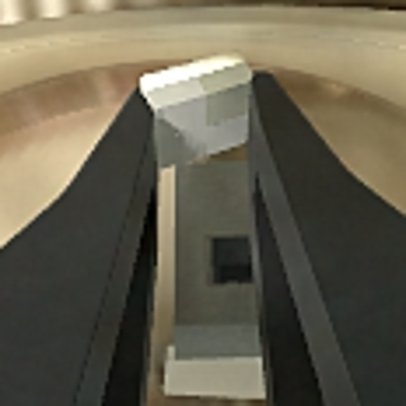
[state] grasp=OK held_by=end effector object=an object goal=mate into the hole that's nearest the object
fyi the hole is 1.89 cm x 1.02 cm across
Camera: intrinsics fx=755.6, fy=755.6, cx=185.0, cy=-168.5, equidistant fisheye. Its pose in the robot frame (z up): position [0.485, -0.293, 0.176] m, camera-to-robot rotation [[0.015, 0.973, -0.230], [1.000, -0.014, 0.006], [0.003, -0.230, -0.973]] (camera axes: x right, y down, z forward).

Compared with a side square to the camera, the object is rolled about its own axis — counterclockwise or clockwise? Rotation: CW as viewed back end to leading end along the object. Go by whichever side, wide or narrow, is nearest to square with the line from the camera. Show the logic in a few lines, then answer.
Across its leading end, its midline runs from (151, 154) to (243, 126)
Square to the camera, that would run from (149, 140) to (247, 139)
So it's rolled about 20° counterclockwise
Final answer: counterclockwise
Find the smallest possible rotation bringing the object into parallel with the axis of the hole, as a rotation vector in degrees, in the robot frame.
[0, -9, 0]
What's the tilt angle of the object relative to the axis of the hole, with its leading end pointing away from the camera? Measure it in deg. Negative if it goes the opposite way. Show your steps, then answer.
Leading end at (198, 140)
10 mm back along its center line: (197, 101)
If it were straight, that would be at (198, 93)
The difference has a component of 7.1 px toward the camera
At about 4.59 px/mm, that's 7.1 / 4.59 = 1.5 mm
Its back end leans asin(1.5 / 10) = 9° that way, so its leading end points away from the camera
Final answer: +9
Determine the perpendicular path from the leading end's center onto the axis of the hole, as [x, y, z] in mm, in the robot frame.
[1.7, 11.7, 2.4]
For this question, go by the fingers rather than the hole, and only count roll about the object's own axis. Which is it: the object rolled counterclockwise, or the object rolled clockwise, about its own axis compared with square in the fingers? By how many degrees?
counterclockwise, 20°
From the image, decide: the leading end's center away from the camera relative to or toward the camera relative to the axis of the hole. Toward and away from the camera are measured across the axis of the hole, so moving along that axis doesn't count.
away
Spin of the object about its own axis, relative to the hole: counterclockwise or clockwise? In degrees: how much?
counterclockwise, 20°
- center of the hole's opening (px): (265, 257)
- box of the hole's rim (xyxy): [210, 232, 322, 282]
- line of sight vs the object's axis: 35°
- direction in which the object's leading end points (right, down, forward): [0.02, 0.85, 0.52]
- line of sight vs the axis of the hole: 36°
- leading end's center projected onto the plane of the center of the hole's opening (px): (198, 247)
